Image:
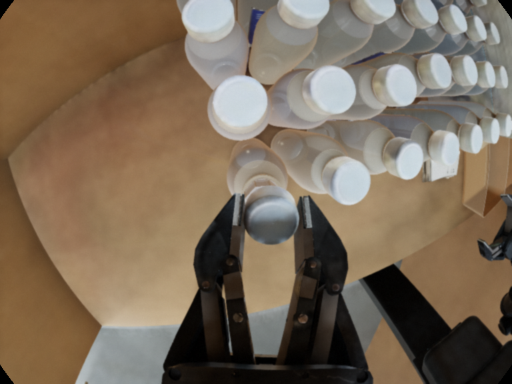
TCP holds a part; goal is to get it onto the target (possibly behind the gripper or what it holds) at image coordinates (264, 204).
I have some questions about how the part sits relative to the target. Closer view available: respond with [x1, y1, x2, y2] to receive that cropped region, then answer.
[210, 170, 310, 270]
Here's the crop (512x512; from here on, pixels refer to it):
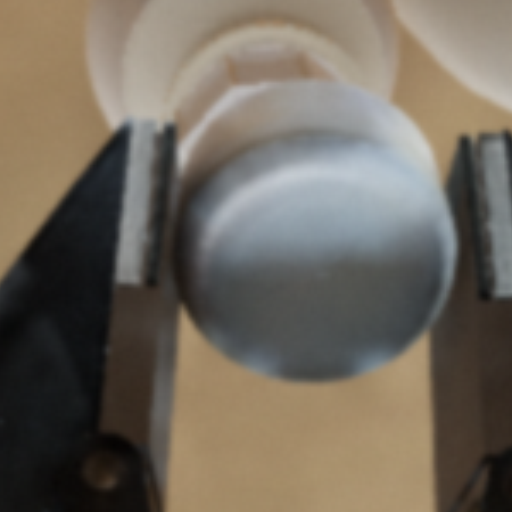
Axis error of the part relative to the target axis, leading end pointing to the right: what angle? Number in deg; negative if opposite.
6
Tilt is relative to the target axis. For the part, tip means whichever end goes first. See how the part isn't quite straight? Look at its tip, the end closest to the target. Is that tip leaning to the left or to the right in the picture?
Right
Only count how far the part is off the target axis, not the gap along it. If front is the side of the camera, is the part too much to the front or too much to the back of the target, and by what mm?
Too much to the back, 2.4 mm.
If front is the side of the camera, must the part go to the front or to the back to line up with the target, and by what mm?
To the front, 2.4 mm.
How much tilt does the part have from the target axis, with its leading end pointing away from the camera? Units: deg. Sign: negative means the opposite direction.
-1
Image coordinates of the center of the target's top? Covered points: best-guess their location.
(278, 176)
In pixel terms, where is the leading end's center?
(309, 200)
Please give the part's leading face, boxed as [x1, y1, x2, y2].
[178, 77, 440, 312]
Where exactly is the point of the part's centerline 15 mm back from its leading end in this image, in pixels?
(314, 260)
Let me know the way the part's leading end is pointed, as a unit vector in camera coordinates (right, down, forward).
[0.02, -0.37, 0.93]
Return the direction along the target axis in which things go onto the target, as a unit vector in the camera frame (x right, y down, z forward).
[-0.08, -0.32, 0.94]
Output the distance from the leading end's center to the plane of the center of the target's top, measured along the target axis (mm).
4.5 mm
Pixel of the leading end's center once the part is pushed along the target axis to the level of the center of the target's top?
(304, 186)
